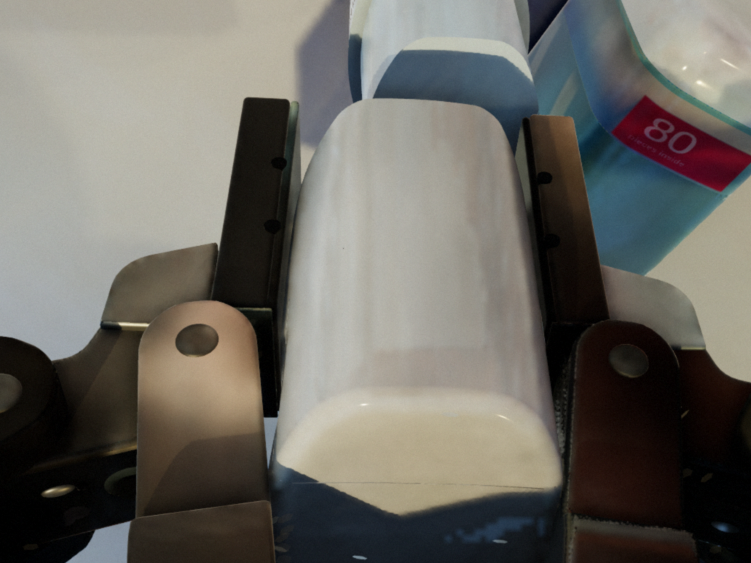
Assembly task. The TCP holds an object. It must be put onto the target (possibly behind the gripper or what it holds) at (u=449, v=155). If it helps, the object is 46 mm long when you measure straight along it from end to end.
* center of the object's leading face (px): (408, 238)
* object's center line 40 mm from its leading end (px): (411, 501)
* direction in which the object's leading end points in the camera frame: [-0.05, -0.67, 0.74]
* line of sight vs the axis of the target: 38°
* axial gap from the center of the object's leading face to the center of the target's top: 17.9 mm
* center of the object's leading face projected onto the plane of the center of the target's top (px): (403, 155)

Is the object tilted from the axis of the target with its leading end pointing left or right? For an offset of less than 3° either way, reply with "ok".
ok

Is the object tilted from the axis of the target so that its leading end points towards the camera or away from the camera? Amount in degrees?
0°

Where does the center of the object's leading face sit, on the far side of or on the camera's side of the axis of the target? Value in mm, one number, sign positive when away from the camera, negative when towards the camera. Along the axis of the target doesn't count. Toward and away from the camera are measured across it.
-0.6

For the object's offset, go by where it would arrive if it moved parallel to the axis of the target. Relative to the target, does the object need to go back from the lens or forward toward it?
Back from the lens, 0.6 mm.
